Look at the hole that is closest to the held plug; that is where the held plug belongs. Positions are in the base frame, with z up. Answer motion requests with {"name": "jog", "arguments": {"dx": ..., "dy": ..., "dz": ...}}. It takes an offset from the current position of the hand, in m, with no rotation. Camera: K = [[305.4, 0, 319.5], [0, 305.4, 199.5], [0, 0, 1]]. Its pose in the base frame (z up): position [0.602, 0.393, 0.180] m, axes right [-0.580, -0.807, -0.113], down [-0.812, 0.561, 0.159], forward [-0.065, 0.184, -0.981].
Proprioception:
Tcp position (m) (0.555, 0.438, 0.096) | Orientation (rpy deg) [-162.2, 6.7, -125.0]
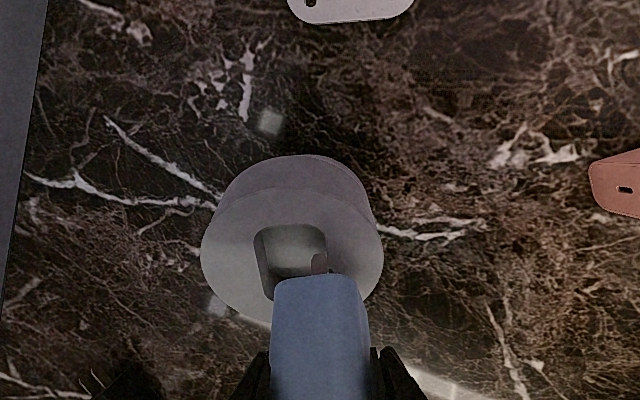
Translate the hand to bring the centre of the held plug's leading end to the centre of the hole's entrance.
{"name": "jog", "arguments": {"dx": 0.003, "dy": 0.014, "dz": -0.007}}
